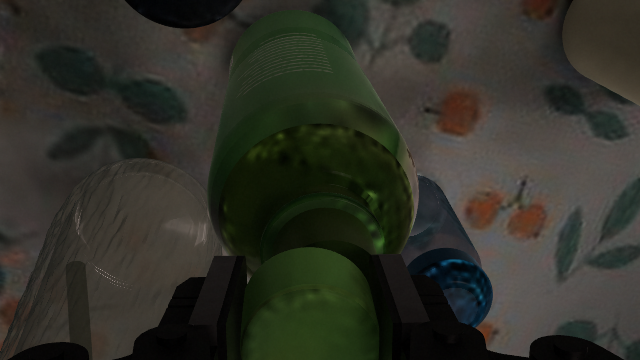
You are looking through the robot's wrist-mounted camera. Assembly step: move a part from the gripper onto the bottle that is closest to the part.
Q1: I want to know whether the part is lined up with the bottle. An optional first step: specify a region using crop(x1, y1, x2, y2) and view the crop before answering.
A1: crop(150, 100, 410, 360)
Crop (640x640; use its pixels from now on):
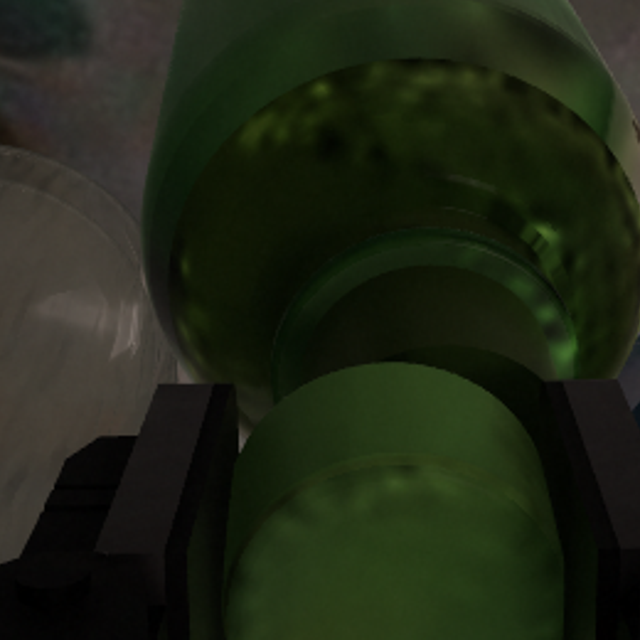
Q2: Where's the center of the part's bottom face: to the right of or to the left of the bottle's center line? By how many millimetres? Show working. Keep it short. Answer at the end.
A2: Leading end at [387, 505], bottle at [441, 467]
Gap along the axis ≈ 5.8 mm
Pushed straight on, it lands at [384, 471]
Its miss has a component of 57.2 px left
Scale that way ≈ 10.56 px/mm
Offset = 57.2 / 10.56 = 5.4 mm
Answer: left, 5.4 mm
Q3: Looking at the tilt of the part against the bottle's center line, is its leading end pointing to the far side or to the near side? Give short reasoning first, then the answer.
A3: Leading end at [387, 505]
10 mm back along its center line: [392, 565]
If it were straight, that would be at [394, 570]
The difference has a component of 6.0 px to the near side
At about 9.63 px/mm, that's 6.0 / 9.63 = 0.6 mm
Its tail end leans asin(0.6 / 10) = 3° that way, so its leading end points to the far side
Answer: far side
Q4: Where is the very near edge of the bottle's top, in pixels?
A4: [425, 346]
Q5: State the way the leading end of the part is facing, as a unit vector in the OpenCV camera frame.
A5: [-0.06, -0.34, 0.94]
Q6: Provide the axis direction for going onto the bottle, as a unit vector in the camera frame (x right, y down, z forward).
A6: [-0.08, -0.40, 0.92]
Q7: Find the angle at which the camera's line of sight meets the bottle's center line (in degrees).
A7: 33 degrees
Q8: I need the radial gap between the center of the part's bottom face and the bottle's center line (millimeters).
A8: 5.4 mm
